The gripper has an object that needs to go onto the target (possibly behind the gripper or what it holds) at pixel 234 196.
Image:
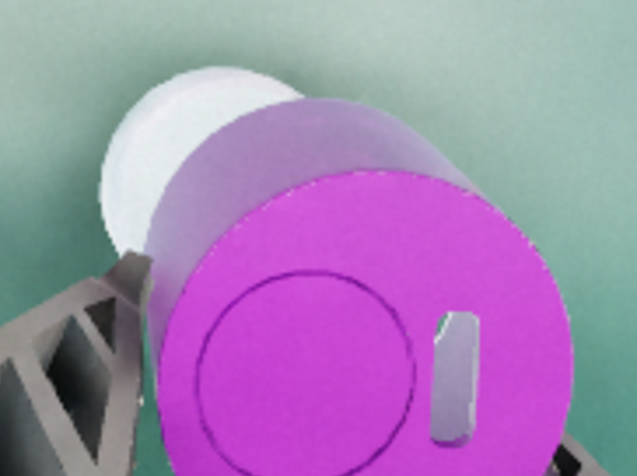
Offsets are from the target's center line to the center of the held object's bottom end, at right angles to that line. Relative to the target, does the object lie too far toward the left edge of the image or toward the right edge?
It lies too far toward the right edge.

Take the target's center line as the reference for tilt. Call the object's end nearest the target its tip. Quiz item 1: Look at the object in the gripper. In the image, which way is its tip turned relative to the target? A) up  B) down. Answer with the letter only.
A

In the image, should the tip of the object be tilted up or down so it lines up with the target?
down

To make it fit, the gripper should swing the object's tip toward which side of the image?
Left

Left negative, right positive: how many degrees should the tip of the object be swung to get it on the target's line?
-8°

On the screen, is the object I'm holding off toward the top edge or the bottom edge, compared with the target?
bottom

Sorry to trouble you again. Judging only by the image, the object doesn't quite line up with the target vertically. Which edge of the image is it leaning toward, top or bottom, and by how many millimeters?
Bottom, 1 mm
